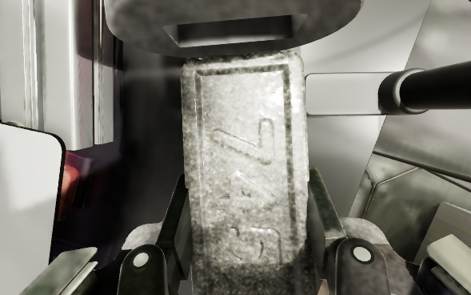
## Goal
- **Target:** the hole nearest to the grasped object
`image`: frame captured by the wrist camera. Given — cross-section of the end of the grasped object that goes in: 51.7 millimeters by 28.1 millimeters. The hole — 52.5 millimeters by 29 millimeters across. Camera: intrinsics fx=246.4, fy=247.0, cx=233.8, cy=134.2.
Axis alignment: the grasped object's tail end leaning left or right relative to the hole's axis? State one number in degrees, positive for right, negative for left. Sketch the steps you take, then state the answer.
Leading end at [240, 60]
50 mm back along its center line: [247, 170]
If it were straight, that would be at [248, 168]
The difference has a component of 1.1 px left
At about 2.16 px/mm, that's 1.1 / 2.16 = 0.5 mm
Its tail end leans asin(0.5 / 50) = 1° that way, so its leading end points right
Answer: -1
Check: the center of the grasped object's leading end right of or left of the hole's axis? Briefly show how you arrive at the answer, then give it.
Leading end at [240, 60], hole at [234, 33]
Gap along the axis ≈ 8.4 mm
Pushed straight in, it lands at [239, 41]
Its miss has a component of 4.0 px right
Scale that way ≈ 2.34 px/mm
Offset = 4.0 / 2.34 = 1.7 mm
Answer: Right
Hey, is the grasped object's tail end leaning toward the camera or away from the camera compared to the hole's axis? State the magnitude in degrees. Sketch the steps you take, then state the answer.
Leading end at [240, 60]
50 mm back along its center line: [247, 170]
If it were straight, that would be at [248, 168]
The difference has a component of 3.0 px toward the camera
At about 0.51 px/mm, that's 3.0 / 0.51 = 5.9 mm
Its tail end leans asin(5.9 / 50) = 7° that way, so its leading end points away from the camera
Answer: Toward, 7°
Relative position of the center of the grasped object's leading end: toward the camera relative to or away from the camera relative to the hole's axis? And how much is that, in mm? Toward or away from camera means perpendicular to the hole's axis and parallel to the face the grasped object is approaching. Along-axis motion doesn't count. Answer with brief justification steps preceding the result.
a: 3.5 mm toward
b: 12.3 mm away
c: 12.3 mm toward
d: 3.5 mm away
Leading end at [240, 60], hole at [234, 33]
Gap along the axis ≈ 8.4 mm
Pushed straight in, it lands at [239, 41]
Its miss has a component of 8.6 px away from the camera
Scale that way ≈ 0.7 px/mm
Offset = 8.6 / 0.7 = 12.3 mm
Answer: b
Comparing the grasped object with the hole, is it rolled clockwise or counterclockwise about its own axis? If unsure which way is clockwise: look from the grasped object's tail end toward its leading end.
Counterclockwise
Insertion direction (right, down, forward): [-0.07, -0.99, -0.09]
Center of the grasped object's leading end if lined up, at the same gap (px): [236, 54]
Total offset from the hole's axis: 12.4 mm
